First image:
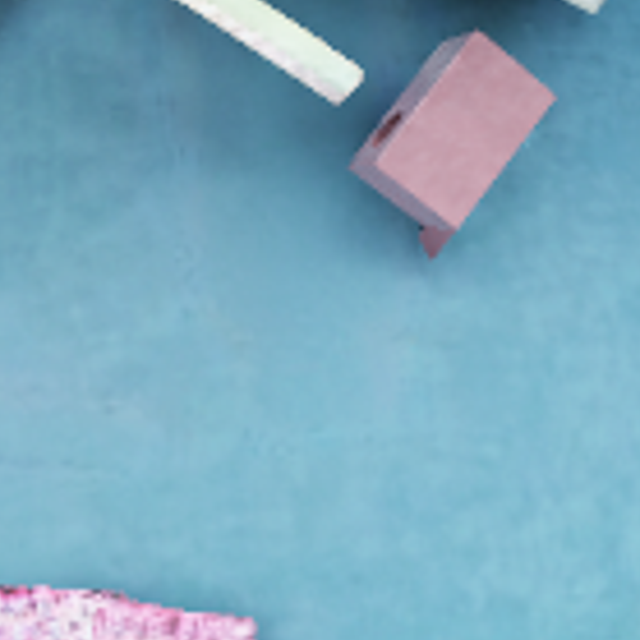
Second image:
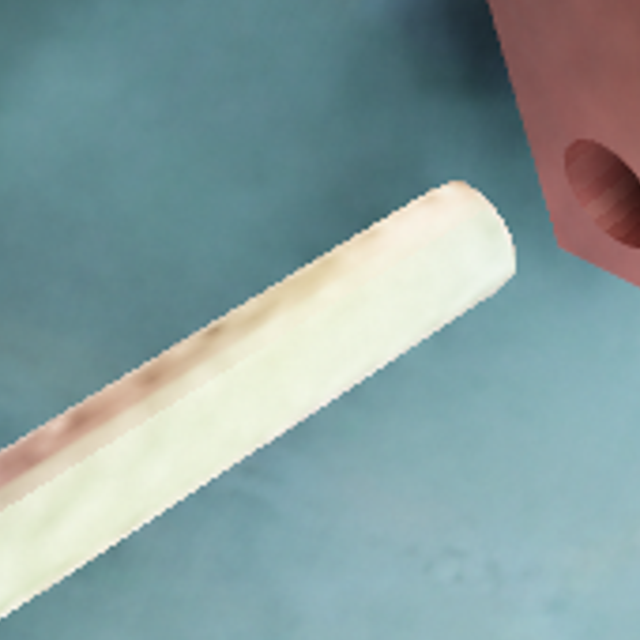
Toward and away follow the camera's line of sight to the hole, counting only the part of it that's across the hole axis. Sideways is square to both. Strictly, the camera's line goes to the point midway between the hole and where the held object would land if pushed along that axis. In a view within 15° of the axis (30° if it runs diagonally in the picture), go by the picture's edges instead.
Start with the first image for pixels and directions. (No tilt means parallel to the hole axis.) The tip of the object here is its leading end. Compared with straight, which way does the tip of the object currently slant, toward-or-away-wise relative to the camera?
Toward the camera

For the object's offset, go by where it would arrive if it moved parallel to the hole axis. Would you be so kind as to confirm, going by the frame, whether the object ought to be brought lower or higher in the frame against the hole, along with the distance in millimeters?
Lower, 3.9 mm

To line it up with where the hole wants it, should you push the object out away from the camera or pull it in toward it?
Pull in

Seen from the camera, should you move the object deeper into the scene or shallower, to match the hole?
Shallower
